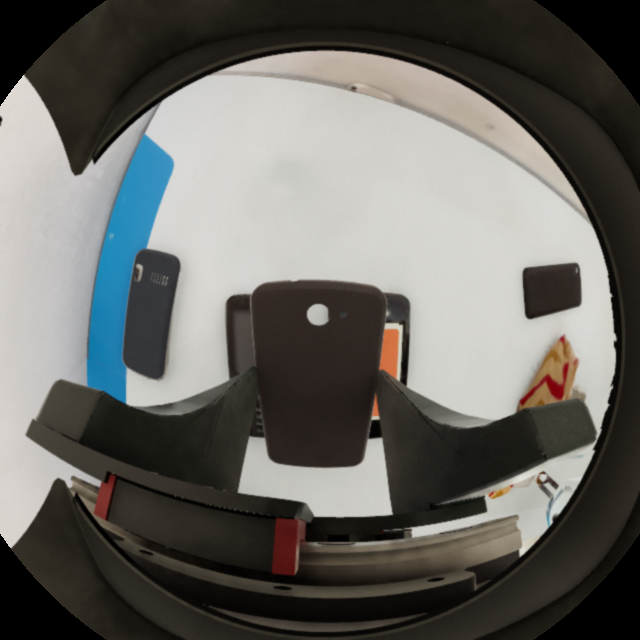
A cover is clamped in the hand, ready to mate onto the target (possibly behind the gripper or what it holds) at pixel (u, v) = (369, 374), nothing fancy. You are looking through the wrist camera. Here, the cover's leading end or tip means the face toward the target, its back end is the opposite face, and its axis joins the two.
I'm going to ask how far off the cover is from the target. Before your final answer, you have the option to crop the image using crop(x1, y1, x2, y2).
crop(150, 230, 510, 590)
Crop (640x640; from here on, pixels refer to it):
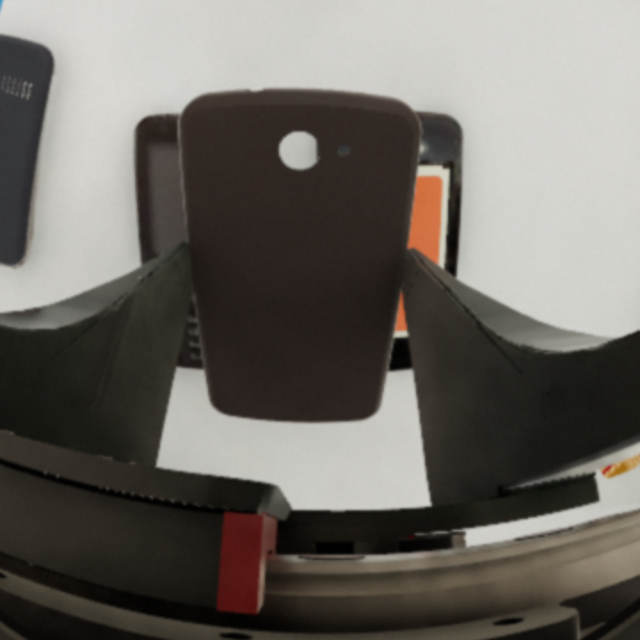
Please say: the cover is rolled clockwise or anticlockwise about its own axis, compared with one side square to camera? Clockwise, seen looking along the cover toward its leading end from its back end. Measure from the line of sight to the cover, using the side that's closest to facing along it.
anticlockwise
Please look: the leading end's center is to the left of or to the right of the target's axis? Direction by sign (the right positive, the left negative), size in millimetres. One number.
-37.8
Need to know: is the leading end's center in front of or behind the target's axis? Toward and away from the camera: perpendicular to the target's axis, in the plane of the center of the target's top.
in front
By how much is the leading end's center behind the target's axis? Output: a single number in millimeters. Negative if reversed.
-20.7
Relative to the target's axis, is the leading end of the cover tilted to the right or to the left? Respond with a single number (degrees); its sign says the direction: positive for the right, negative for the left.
+4
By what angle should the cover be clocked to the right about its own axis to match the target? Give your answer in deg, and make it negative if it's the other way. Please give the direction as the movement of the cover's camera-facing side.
-2
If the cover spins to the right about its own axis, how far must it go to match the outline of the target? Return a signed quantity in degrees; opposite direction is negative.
-2
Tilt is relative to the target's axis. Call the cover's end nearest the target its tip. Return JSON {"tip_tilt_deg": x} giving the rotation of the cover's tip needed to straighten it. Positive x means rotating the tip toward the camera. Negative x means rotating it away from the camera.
{"tip_tilt_deg": -12}
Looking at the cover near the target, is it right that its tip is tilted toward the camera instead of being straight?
Yes
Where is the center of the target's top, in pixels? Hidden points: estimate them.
x=389, y=256
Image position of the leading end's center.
x=296, y=287
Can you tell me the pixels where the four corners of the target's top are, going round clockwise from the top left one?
x=329, y=164, x=450, y=162, x=439, y=335, x=330, y=341
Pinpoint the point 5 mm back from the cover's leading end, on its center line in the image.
x=296, y=296
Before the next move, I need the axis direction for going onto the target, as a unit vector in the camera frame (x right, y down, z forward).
[0.01, -0.13, 0.99]
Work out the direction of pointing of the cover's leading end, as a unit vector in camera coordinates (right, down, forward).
[0.03, -0.35, 0.94]
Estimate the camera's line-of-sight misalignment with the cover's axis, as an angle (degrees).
36 degrees
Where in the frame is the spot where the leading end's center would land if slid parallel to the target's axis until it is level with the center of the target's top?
x=299, y=235
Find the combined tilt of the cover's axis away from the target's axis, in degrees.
13 degrees
